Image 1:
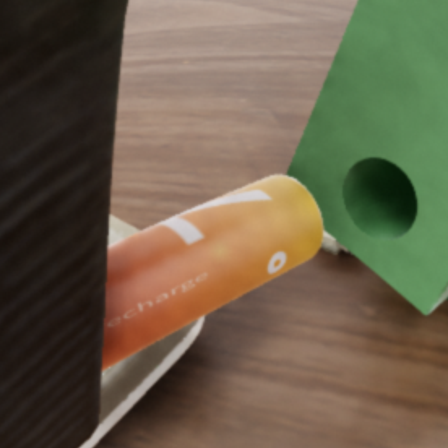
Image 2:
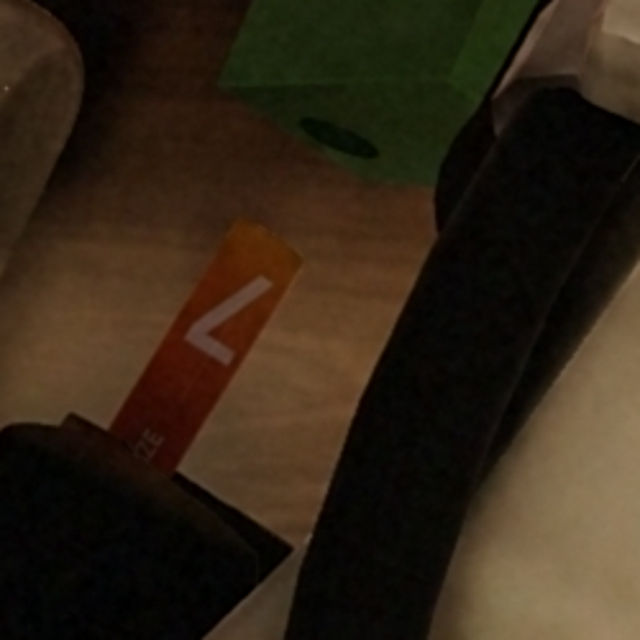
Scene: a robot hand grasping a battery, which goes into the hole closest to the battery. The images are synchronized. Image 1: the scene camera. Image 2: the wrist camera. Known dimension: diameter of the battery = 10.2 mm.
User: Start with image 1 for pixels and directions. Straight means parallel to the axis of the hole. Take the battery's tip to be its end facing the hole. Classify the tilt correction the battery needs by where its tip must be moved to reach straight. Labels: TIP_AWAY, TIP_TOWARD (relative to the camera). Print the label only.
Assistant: TIP_AWAY

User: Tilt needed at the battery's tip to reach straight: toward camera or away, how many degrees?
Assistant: Away, 9.3°

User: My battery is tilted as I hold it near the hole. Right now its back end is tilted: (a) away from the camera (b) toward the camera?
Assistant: a

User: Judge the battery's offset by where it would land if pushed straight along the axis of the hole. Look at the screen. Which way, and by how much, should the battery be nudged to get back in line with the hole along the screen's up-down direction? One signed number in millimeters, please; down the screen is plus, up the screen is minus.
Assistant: +2.8 mm

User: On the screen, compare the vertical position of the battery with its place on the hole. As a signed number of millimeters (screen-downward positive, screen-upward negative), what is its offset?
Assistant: -2.8 mm

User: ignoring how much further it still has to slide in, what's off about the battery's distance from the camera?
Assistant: it's too far

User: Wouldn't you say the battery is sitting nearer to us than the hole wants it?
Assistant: No

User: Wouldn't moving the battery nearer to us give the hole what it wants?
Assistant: Yes
